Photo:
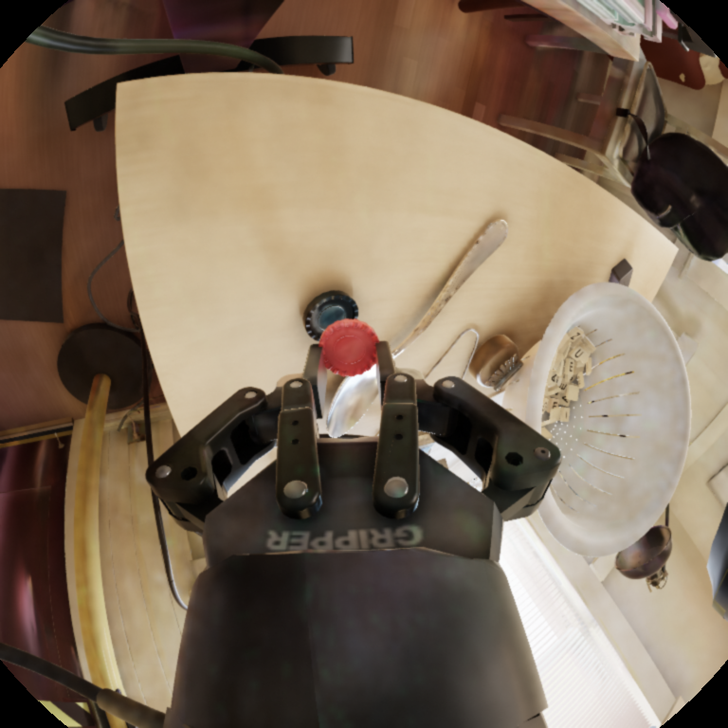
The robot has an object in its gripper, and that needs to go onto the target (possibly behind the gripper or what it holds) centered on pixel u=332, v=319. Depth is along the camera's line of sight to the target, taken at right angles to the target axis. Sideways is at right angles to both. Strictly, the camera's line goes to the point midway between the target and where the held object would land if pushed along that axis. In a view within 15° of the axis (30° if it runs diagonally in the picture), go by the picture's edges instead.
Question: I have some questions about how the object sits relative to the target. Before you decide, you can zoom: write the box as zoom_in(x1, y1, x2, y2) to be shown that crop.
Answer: zoom_in(280, 270, 420, 410)
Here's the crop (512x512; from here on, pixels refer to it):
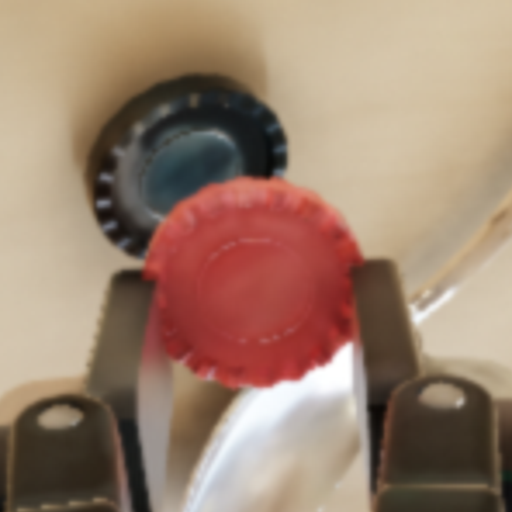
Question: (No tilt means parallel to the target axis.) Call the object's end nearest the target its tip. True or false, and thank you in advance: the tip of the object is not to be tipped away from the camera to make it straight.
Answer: True
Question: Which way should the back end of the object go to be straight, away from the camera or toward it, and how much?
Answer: Away from the camera, 24 degrees.
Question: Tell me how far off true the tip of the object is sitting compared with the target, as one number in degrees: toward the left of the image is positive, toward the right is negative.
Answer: -13°
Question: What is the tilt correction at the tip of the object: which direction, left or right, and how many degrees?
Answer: Left, 13°
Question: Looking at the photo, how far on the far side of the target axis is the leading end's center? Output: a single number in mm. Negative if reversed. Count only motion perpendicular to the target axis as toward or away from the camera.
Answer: 5.3
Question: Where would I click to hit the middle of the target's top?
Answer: (194, 181)
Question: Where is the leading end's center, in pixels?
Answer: (254, 277)
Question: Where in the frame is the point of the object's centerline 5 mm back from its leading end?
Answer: (254, 293)
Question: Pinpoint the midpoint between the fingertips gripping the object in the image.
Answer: (257, 319)
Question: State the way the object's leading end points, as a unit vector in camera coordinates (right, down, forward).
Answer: [-0.06, -0.50, 0.87]
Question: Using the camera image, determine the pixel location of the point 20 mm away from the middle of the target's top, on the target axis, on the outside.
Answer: (247, 260)
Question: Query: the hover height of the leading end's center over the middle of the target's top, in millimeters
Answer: 18.5 mm
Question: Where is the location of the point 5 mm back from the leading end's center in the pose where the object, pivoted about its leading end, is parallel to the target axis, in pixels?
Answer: (268, 299)
